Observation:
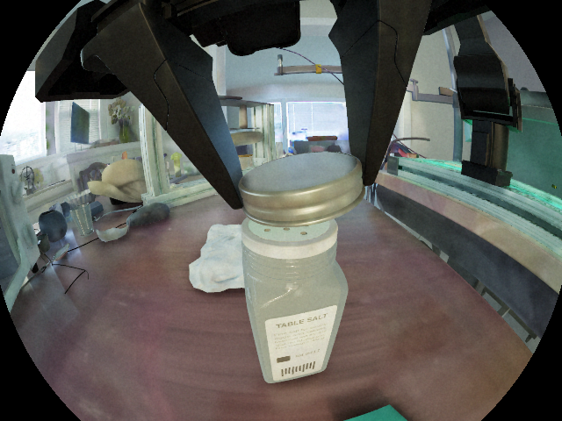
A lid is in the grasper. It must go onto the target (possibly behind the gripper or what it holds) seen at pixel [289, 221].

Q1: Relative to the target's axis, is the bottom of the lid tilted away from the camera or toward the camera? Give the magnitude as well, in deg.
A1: away, 8°
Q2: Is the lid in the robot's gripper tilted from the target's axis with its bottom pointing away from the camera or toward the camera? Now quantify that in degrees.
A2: away, 8°
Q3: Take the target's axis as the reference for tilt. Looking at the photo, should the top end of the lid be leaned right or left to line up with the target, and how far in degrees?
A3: Right, 10°
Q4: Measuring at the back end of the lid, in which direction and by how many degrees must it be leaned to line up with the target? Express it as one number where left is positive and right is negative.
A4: -10°
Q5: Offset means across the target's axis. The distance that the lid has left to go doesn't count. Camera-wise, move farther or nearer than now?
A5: Farther
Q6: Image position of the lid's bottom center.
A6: (303, 194)
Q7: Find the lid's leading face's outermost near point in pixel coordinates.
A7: (308, 228)
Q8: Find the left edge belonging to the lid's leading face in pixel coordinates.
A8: (245, 204)
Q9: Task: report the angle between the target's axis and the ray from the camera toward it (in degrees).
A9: 67°
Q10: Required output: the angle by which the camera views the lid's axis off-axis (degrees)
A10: 66°
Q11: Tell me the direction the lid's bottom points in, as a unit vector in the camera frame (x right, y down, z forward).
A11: [0.21, 0.86, 0.46]
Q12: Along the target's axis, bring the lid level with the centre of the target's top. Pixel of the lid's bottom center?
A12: (303, 224)
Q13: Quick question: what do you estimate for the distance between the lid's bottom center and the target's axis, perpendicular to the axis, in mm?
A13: 6 mm
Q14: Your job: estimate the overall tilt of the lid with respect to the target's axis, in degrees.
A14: 13°
